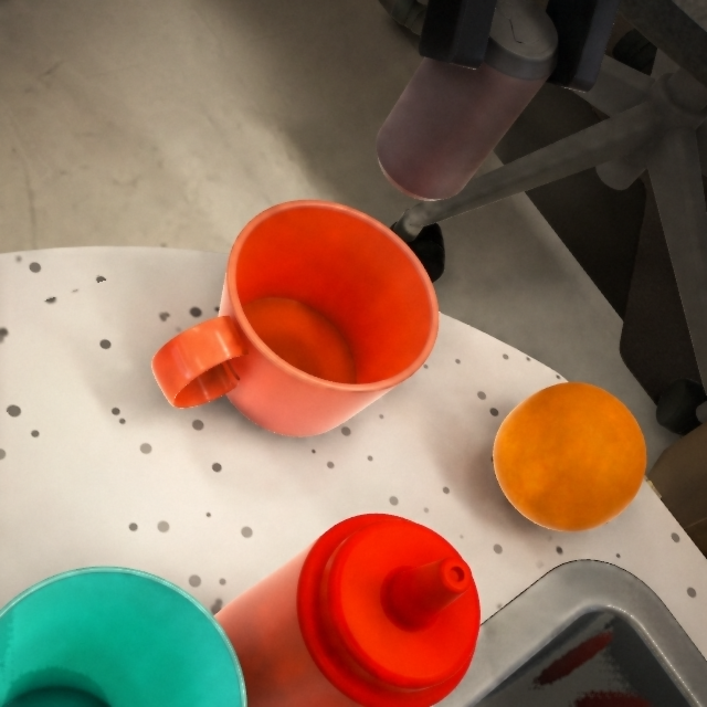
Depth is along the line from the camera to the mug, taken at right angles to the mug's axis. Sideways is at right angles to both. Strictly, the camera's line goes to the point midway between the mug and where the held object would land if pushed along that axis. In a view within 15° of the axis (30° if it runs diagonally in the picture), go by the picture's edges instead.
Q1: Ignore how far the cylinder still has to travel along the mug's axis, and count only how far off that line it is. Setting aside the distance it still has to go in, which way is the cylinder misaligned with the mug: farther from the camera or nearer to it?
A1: Farther
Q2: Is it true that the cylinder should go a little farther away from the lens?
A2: No
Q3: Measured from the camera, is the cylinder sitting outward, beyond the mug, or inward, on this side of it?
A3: Outward
